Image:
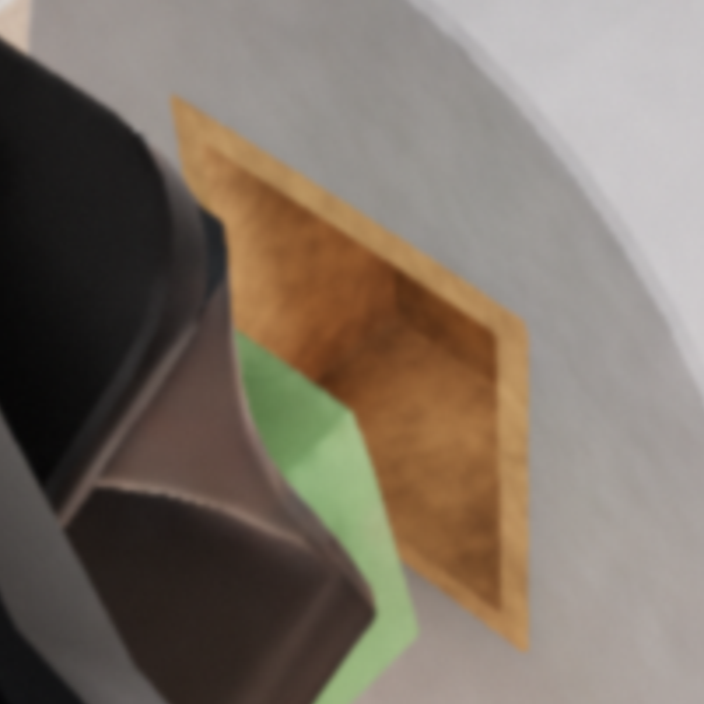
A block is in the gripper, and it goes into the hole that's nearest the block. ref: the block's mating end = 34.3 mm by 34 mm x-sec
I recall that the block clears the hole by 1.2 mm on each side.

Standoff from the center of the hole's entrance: 11 mm
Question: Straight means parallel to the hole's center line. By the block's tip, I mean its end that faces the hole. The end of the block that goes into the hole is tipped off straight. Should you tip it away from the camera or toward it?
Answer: away
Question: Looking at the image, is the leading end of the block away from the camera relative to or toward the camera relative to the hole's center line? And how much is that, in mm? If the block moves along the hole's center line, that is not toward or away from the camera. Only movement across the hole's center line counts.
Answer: Toward, 1 mm
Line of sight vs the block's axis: 73.8°
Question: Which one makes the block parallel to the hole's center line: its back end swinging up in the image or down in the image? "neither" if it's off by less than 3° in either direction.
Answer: Up
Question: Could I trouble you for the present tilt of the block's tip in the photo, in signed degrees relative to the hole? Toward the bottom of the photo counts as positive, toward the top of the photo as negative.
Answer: -6.9°
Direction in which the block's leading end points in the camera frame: [0.68, -0.69, 0.25]
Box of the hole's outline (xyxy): [196, 135, 504, 617]
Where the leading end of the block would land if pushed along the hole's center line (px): (350, 365)
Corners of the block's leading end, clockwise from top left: (76, 215), (356, 407), (429, 629), (185, 448)
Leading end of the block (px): (260, 431)
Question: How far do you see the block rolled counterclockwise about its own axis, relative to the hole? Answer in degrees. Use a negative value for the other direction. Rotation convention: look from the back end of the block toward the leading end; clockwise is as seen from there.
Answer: -0.4
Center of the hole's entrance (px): (356, 385)
